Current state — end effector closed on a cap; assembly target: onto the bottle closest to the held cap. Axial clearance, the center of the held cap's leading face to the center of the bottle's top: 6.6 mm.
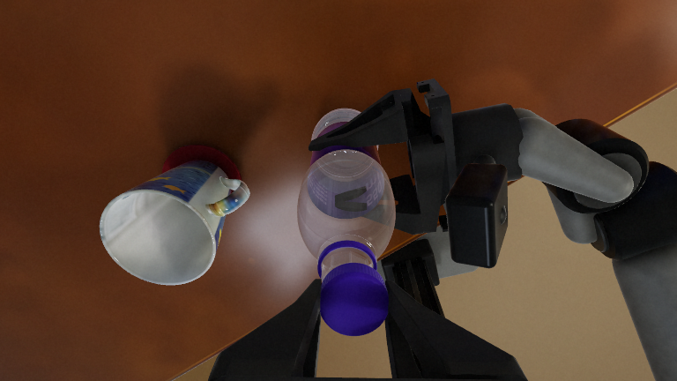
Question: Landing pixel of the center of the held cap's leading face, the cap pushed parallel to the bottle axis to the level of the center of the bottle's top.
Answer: (352, 282)
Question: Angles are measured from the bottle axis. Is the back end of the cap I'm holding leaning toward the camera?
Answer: Yes.
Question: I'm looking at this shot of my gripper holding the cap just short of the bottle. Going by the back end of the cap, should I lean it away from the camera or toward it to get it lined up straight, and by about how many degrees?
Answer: Away from the camera, 11.6°
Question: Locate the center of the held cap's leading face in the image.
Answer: (353, 292)
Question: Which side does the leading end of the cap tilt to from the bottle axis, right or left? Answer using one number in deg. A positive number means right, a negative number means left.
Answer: -0.9
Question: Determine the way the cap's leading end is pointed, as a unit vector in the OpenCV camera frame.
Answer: [0.00, -0.25, 0.97]
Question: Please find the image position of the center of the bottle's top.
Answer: (347, 282)
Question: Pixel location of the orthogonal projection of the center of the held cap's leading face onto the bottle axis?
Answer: (347, 292)
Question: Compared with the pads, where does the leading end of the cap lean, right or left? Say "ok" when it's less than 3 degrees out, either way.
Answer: ok
